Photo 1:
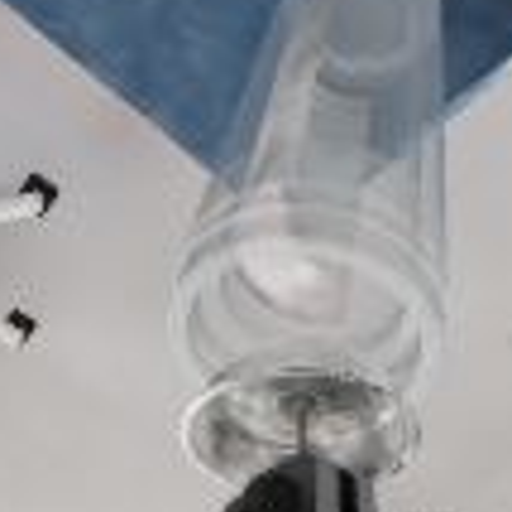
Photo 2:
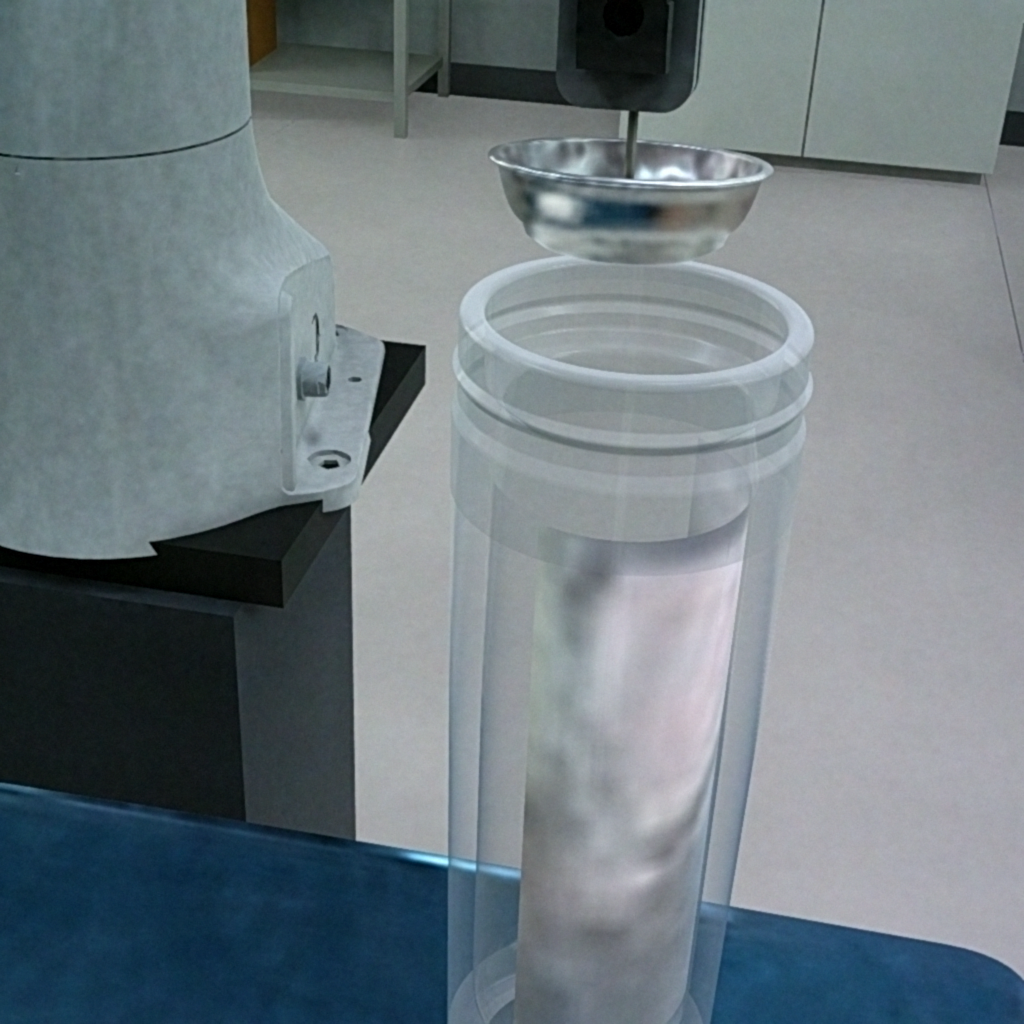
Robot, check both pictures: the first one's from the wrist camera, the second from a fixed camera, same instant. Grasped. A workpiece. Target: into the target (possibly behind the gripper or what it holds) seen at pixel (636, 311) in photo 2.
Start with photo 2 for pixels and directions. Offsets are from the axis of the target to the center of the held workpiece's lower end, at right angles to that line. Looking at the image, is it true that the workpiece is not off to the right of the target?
Yes
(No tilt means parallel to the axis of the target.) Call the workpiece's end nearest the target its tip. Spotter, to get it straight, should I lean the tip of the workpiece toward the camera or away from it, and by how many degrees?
Away from the camera, 7°
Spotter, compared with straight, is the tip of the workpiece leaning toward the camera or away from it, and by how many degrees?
Toward the camera, 7°
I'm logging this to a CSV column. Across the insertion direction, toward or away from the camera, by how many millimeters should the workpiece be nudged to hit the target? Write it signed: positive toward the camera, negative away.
-1
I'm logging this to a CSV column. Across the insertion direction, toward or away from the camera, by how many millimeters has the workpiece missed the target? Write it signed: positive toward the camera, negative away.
1
